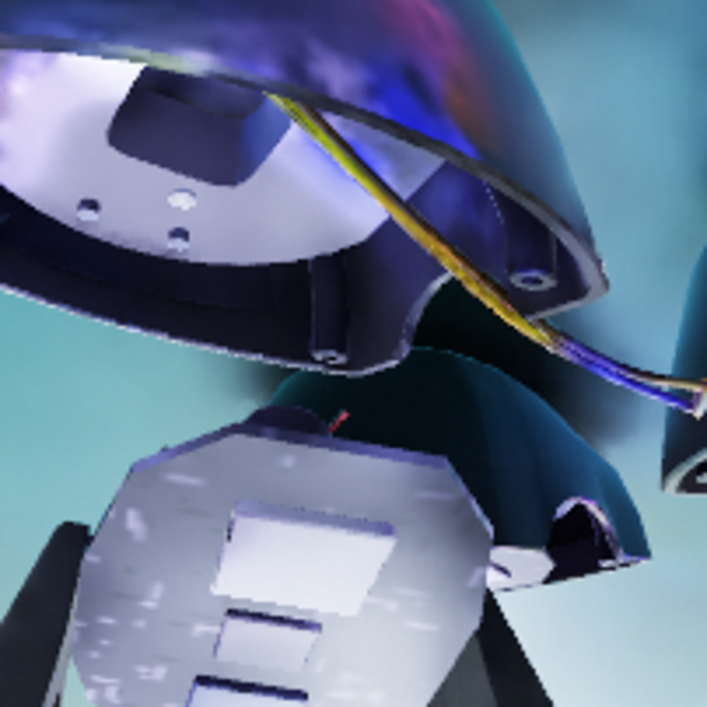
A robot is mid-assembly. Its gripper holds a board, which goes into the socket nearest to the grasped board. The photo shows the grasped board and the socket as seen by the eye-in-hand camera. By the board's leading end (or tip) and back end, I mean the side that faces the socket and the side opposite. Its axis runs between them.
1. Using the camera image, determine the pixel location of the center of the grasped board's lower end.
(284, 430)
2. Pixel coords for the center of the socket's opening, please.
(197, 128)
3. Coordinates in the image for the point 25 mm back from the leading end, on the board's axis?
(271, 624)
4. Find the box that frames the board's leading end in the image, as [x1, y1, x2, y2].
[235, 399, 333, 459]
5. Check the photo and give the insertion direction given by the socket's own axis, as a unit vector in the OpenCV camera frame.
[0.08, -0.82, 0.56]
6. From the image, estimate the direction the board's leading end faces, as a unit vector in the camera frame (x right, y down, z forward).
[0.07, -0.69, 0.72]
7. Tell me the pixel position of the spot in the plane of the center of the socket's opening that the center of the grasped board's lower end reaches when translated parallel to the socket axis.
(302, 191)
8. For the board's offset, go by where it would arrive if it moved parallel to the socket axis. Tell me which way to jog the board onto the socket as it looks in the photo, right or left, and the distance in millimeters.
Left, 15 millimeters
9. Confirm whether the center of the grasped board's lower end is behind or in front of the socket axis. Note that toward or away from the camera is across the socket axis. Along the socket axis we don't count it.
Behind
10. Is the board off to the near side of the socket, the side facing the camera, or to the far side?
far
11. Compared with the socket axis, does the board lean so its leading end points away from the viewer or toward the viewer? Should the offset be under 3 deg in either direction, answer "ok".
Away
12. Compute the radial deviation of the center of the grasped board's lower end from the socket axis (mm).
19 mm
